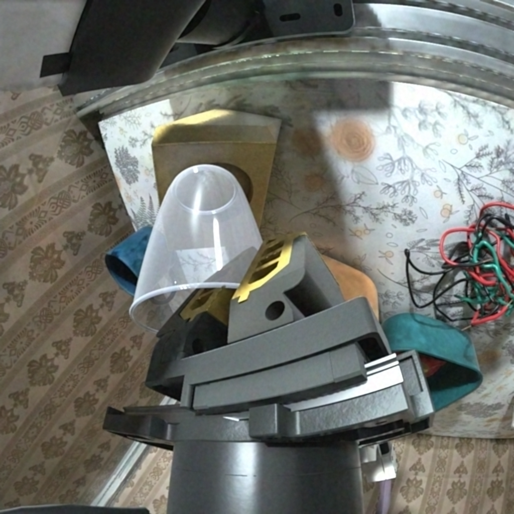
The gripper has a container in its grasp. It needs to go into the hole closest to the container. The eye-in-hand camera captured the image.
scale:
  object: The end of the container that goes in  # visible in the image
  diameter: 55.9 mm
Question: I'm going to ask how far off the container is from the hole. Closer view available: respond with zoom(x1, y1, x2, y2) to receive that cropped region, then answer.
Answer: zoom(30, 100, 290, 360)
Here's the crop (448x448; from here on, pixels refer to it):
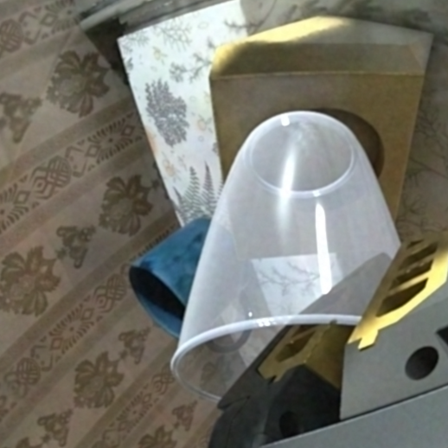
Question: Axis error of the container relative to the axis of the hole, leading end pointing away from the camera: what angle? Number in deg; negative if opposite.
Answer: -6
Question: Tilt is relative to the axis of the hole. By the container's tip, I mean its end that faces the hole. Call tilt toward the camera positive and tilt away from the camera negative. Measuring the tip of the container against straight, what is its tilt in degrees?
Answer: +6°
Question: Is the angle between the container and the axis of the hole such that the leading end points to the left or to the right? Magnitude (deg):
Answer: right, 4 deg
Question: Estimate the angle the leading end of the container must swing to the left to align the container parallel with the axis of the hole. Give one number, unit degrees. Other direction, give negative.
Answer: 4
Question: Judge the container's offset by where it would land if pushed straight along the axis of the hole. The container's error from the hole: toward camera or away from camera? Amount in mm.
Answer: Toward camera, 9.0 mm.
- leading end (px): [301, 156]
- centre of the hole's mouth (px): [319, 164]
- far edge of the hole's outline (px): [324, 211]
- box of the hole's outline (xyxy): [253, 107, 384, 211]
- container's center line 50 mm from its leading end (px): [302, 254]
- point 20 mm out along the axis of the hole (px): [324, 194]
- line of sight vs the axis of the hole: 38 deg
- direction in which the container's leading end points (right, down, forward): [-0.13, -0.85, 0.52]
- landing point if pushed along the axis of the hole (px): [300, 150]
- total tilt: 7 deg
